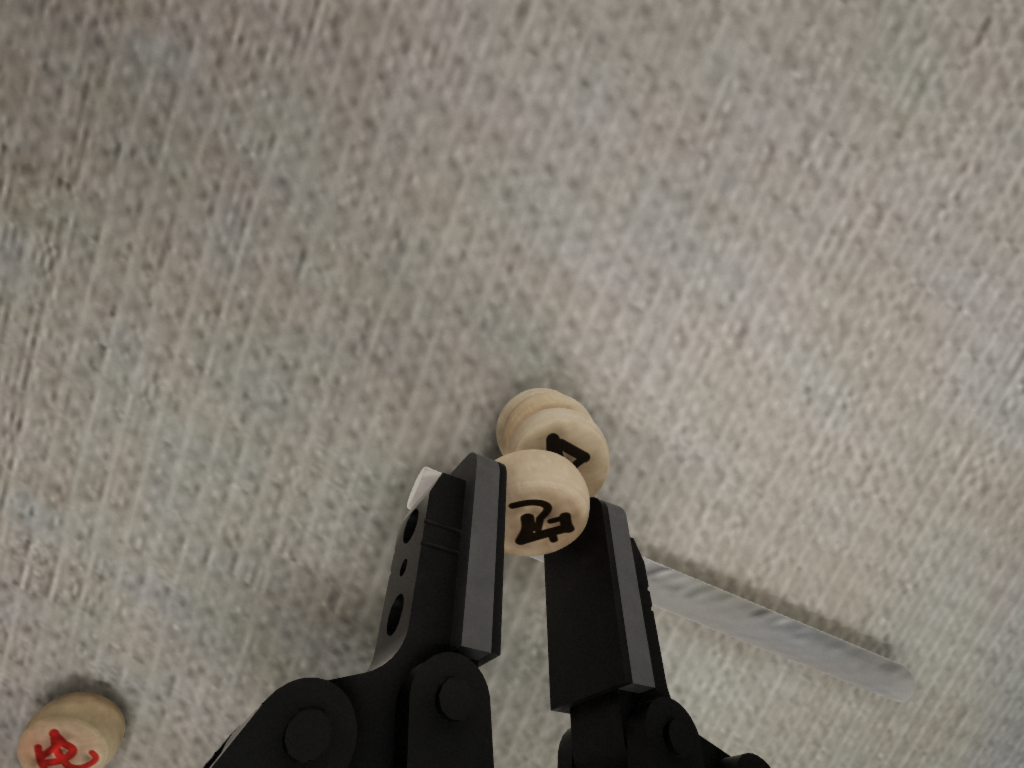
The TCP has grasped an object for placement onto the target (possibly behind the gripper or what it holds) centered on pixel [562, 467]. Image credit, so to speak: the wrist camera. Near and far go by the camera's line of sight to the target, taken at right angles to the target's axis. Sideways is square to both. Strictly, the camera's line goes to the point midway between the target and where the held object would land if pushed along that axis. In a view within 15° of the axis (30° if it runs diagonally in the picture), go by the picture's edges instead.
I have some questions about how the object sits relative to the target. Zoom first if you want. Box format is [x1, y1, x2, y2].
[350, 290, 680, 620]
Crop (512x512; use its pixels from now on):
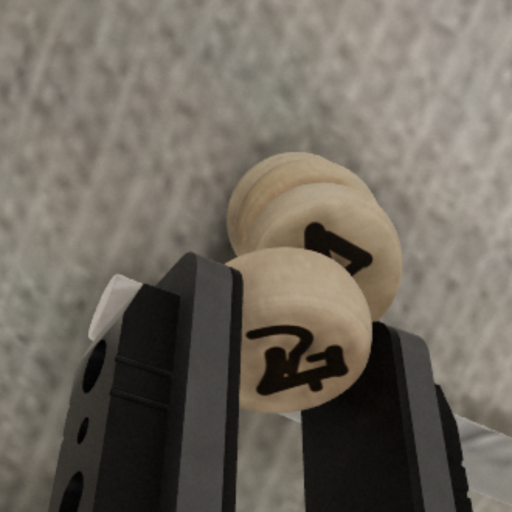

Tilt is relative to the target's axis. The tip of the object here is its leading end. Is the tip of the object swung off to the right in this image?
Yes.

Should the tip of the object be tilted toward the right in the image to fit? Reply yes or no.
no

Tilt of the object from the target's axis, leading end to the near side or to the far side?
near side

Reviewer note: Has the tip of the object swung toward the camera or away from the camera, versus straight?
The tip has swung 21° toward the camera.

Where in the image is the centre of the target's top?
[329, 275]

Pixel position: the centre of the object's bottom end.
[276, 301]

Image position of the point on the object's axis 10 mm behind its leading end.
[283, 357]

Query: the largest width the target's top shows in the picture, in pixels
153

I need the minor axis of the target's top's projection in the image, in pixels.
141

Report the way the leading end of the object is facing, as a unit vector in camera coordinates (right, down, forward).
[-0.07, -0.59, 0.80]

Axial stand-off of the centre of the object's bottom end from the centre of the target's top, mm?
5.5 mm

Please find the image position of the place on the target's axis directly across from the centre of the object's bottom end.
[337, 289]

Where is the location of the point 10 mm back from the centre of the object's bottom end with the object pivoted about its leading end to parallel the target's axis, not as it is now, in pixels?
[287, 332]

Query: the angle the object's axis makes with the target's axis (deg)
24
